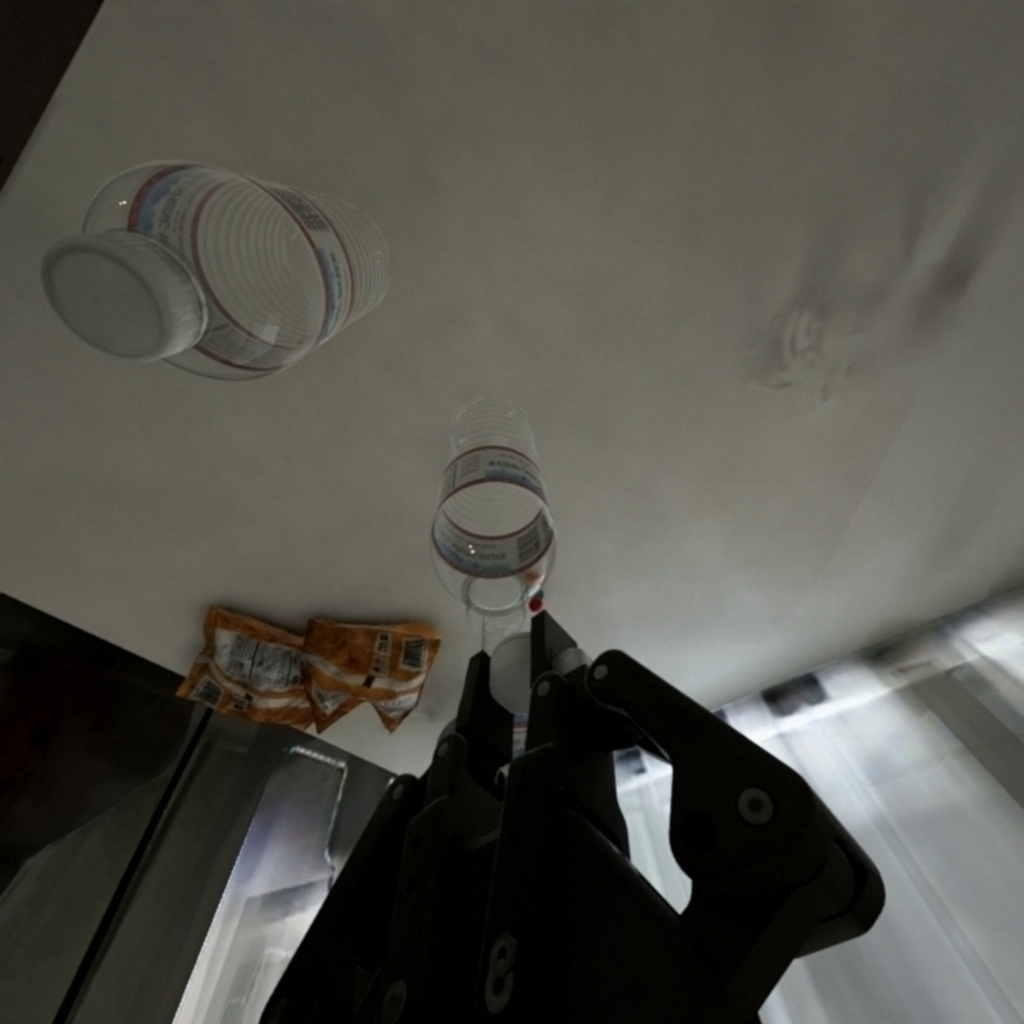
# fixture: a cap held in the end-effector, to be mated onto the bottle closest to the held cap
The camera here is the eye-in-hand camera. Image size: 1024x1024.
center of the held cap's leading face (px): (525, 660)
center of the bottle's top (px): (495, 593)
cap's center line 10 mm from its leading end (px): (526, 679)
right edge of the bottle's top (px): (529, 591)
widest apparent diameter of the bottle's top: 68 px
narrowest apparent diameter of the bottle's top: 49 px
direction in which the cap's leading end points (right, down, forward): [0.01, -0.39, 0.92]
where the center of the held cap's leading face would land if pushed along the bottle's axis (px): (521, 611)
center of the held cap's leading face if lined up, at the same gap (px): (496, 642)
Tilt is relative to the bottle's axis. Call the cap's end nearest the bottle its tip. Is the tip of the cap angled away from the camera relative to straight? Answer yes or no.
yes
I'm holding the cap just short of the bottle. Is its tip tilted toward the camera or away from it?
Away from the camera.
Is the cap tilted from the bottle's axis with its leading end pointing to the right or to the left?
right
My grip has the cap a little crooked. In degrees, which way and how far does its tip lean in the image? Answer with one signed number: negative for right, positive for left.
-3°
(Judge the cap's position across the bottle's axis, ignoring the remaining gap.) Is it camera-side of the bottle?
No.
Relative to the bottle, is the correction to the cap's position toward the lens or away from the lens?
Toward the lens
